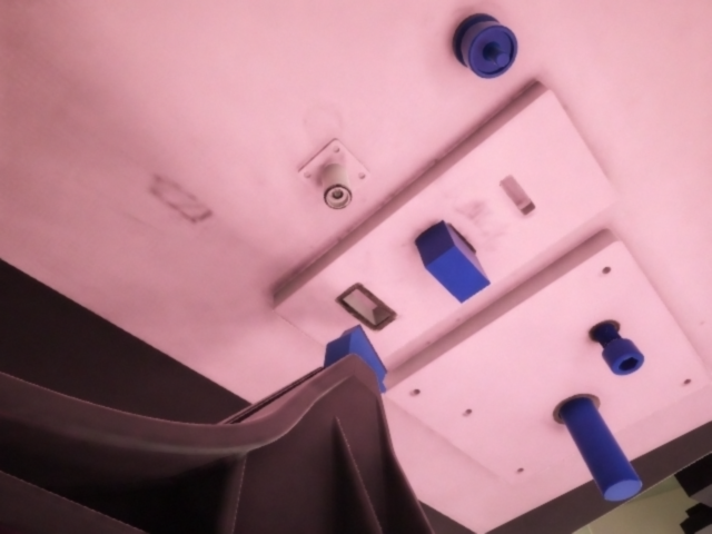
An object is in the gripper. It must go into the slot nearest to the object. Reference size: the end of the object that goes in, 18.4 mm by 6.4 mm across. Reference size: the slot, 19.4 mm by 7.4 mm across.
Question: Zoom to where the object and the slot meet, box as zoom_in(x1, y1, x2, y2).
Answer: zoom_in(300, 240, 460, 400)
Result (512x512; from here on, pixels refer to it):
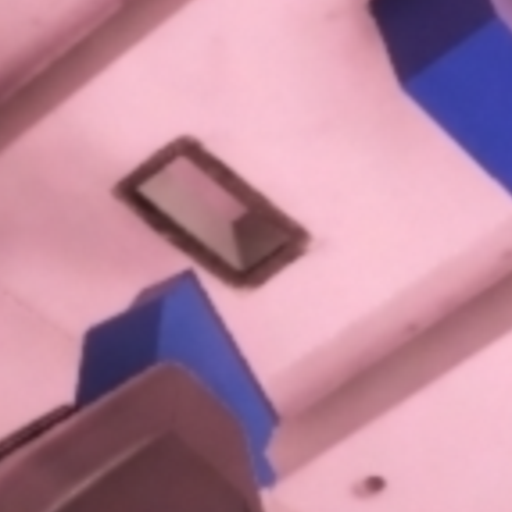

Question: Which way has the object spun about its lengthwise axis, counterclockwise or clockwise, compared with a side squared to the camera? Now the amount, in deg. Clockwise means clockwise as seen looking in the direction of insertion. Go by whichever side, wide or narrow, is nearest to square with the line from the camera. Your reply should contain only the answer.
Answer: Clockwise, 33°
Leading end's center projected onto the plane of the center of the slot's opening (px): [186, 210]

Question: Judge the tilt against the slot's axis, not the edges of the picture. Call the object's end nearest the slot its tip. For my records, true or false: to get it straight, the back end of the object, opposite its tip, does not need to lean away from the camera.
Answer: False
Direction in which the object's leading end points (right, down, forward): [0.27, -0.28, 0.92]
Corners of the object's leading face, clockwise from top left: [139, 290], [191, 267], [280, 418], [227, 439]
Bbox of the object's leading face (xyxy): [139, 267, 280, 439]

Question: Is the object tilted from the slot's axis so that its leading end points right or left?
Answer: Right
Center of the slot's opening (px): [213, 217]

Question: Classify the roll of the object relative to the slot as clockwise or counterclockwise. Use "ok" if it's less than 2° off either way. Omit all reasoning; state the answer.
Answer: Clockwise

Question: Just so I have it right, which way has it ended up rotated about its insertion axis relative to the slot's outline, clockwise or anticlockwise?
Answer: Clockwise
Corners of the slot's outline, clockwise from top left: [133, 190], [182, 153], [291, 244], [242, 278]
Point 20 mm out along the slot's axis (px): [236, 340]
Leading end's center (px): [210, 354]
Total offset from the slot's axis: 3.4 mm
